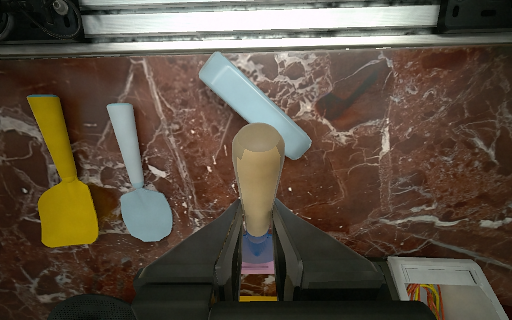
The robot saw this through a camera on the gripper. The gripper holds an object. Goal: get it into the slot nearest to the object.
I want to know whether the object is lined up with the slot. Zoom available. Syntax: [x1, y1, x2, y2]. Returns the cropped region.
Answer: [200, 200, 300, 300]
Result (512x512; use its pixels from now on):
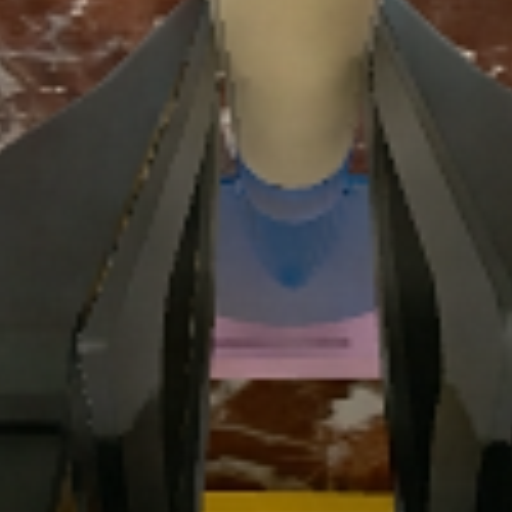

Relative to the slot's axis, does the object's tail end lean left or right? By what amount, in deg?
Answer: Right, 1°

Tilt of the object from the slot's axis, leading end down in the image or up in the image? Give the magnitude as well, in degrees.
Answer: Up, 2°

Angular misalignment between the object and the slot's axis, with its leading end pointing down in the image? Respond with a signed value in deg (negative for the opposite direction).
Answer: -2

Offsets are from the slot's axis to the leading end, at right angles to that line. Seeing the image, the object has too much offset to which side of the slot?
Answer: The right

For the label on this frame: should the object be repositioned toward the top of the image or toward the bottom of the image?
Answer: Top

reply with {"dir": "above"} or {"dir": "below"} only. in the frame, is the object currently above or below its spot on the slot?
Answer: {"dir": "below"}
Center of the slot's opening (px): [280, 341]
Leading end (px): [290, 323]
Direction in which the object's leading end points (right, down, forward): [0.00, 0.65, 0.76]
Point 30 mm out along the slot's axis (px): [277, 305]

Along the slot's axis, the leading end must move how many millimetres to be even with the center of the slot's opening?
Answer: Unclear from nearly end-on: probably 22 to 53 mm. A look from the side would help.
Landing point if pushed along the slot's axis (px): [292, 358]
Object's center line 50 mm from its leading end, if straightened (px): [287, 247]
